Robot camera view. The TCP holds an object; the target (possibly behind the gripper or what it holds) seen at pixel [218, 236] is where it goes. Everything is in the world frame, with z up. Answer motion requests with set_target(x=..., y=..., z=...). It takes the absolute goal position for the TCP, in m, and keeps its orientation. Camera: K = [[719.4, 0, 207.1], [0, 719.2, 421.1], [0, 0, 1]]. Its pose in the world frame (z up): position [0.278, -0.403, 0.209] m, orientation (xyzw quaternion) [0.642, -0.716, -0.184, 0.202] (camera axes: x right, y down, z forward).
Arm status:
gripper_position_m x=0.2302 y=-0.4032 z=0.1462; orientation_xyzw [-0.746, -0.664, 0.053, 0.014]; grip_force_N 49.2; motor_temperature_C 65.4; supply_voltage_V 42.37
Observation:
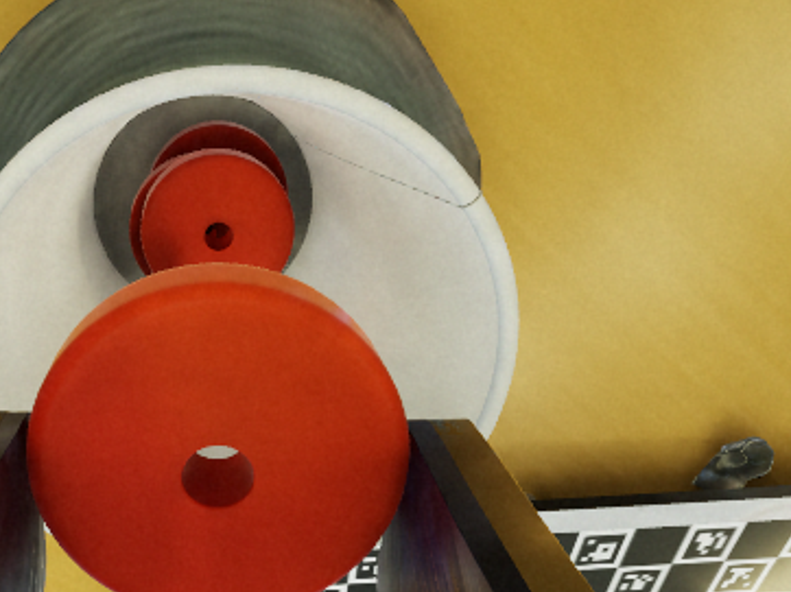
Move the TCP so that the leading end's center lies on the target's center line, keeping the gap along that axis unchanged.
set_target(x=0.2185, y=-0.4094, z=0.1462)
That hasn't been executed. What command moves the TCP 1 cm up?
set_target(x=0.2302, y=-0.4032, z=0.1562)
